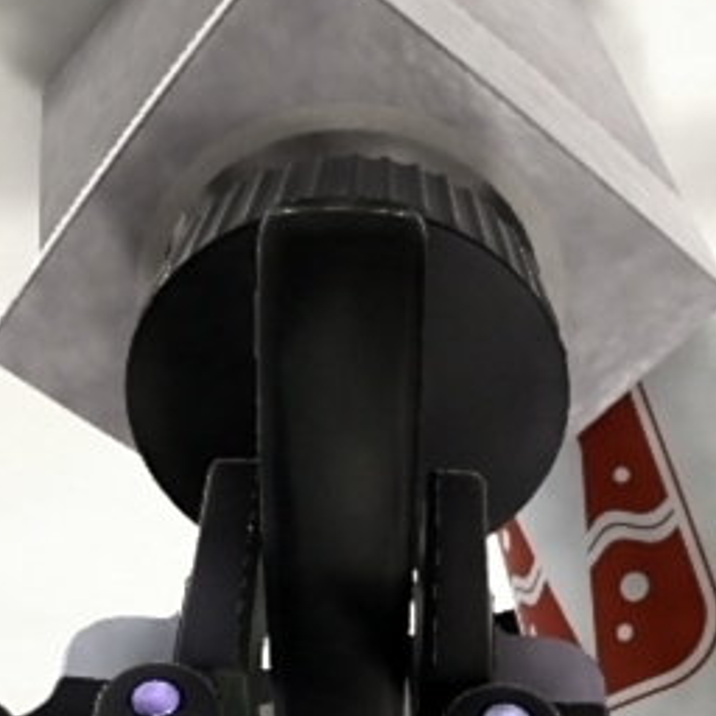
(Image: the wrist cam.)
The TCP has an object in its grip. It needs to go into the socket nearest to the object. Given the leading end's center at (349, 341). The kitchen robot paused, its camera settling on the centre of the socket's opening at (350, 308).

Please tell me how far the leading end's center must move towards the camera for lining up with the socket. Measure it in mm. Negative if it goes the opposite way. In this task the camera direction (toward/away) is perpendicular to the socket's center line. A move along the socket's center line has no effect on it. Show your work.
Leading end at (349, 341), socket at (350, 308)
Gap along the axis ≈ 18.9 mm
Pushed straight in, it lands at (354, 285)
Its miss has a component of 23.0 px towards the camera
Scale that way ≈ 4.61 px/mm
Offset = 23.0 / 4.61 = 5.0 mm
Answer: -5.0
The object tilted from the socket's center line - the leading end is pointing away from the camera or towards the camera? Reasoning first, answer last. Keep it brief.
If it were straight, the object would be seen about 33° from end-on
It's seen about 30° from end-on
Its back end leans 33 - 30 = 3° towards the camera, so its leading end points away from the camera
Answer: away
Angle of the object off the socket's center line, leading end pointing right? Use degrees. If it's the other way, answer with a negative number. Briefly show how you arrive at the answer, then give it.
Leading end at (349, 341)
50 mm back along its center line: (341, 535)
If it were straight, that would be at (334, 549)
The difference has a component of 5.9 px right
At about 7.69 px/mm, that's 5.9 / 7.69 = 0.8 mm
Its back end leans asin(0.8 / 50) = 1° that way, so its leading end points left
Answer: -1
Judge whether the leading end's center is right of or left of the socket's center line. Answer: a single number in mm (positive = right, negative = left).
+0.3
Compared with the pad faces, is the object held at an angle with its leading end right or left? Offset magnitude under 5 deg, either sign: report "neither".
neither
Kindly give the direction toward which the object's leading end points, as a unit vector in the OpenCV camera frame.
[-0.02, -0.48, 0.88]
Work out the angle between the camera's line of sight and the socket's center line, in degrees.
31 deg
